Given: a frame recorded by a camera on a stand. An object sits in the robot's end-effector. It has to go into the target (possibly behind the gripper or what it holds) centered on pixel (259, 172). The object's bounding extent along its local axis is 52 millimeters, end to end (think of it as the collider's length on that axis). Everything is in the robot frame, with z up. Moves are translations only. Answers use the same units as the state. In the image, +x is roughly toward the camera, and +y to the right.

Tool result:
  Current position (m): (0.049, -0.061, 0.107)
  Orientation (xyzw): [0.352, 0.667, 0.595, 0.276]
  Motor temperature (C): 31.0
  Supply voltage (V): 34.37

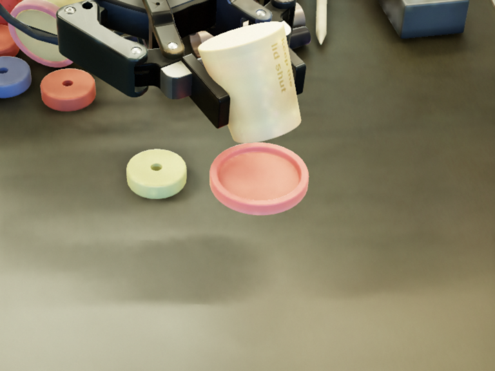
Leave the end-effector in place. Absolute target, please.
(0.049, -0.061, 0.107)

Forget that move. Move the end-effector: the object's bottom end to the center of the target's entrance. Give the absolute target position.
(0.051, -0.064, 0.079)

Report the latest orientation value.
[0.352, 0.667, 0.595, 0.276]
